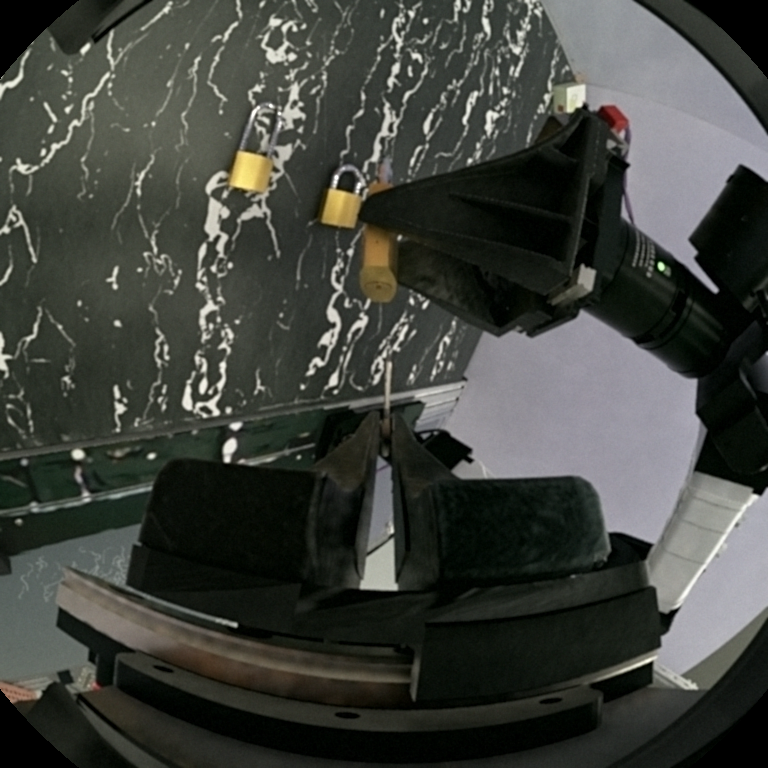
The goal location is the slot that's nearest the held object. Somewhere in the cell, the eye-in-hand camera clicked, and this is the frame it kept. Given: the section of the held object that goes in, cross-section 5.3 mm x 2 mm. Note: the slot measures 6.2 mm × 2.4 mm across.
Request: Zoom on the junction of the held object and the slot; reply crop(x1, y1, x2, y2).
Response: crop(300, 270, 510, 480)
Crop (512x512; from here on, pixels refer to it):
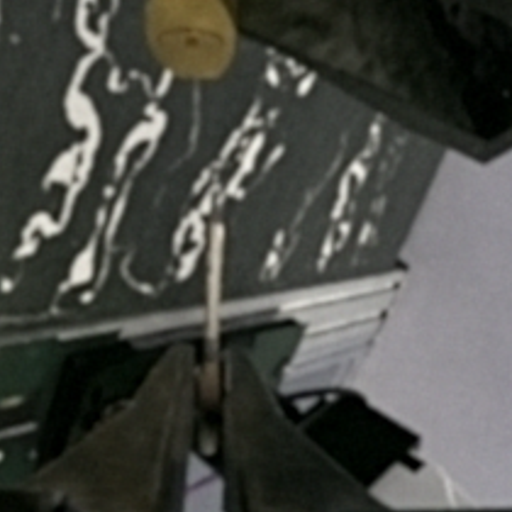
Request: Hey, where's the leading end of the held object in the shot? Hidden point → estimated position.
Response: x=216, y=214
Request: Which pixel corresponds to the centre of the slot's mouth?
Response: x=190, y=41
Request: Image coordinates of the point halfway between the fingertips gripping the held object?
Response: x=207, y=334
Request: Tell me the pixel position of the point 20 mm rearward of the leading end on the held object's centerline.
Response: x=211, y=330
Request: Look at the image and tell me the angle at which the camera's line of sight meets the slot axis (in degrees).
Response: 71
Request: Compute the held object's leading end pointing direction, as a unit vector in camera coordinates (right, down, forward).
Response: [0.04, -1.00, -0.08]
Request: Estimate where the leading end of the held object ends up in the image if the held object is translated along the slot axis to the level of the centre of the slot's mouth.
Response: x=224, y=39
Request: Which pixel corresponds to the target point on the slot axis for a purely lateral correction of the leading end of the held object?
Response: x=181, y=214
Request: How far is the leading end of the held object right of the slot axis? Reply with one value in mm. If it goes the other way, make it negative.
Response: +6.0
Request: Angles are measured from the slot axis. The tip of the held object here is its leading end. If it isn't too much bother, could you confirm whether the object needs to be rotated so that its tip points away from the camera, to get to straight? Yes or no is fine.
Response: Yes
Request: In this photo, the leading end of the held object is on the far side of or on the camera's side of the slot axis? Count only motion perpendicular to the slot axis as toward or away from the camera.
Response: Camera's side
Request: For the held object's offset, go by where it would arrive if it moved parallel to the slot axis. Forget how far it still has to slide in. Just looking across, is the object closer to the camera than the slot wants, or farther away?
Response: closer
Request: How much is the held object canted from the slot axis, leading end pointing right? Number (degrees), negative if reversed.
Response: 0
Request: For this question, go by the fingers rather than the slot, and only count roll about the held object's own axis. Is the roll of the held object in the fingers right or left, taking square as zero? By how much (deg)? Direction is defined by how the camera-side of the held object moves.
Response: Hard to tell from this view: probably between 3° left and 34° right. A closer look or another angle would help.
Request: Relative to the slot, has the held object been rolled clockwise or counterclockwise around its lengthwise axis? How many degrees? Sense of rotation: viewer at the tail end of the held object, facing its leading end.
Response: Unclear from this view: somewhere between 31° clockwise and 6° counterclockwise. I'd look again from closer, or from another side.
